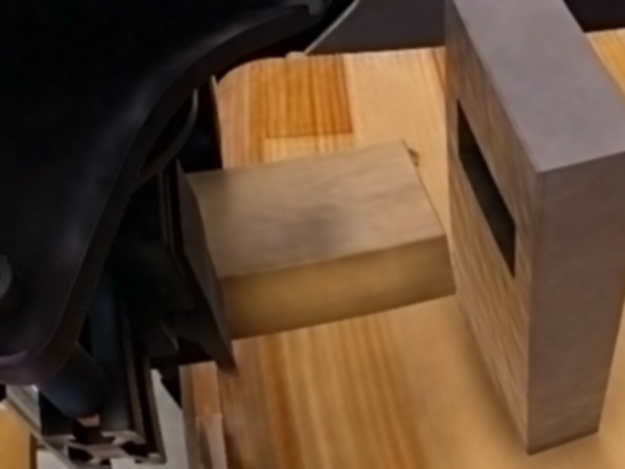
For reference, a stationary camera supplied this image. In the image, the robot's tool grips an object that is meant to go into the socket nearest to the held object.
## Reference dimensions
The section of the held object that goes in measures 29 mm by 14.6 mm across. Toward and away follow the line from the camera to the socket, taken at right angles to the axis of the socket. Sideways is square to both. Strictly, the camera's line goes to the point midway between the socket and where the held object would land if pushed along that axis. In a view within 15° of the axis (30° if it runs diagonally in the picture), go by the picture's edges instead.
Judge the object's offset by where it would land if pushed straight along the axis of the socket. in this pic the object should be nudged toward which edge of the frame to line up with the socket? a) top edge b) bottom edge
a
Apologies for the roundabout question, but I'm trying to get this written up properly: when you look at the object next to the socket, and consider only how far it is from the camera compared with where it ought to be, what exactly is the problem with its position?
It's too far from the camera
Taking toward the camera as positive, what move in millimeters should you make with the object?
3.9 mm
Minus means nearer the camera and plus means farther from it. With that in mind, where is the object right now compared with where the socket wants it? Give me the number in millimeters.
+3.9 mm
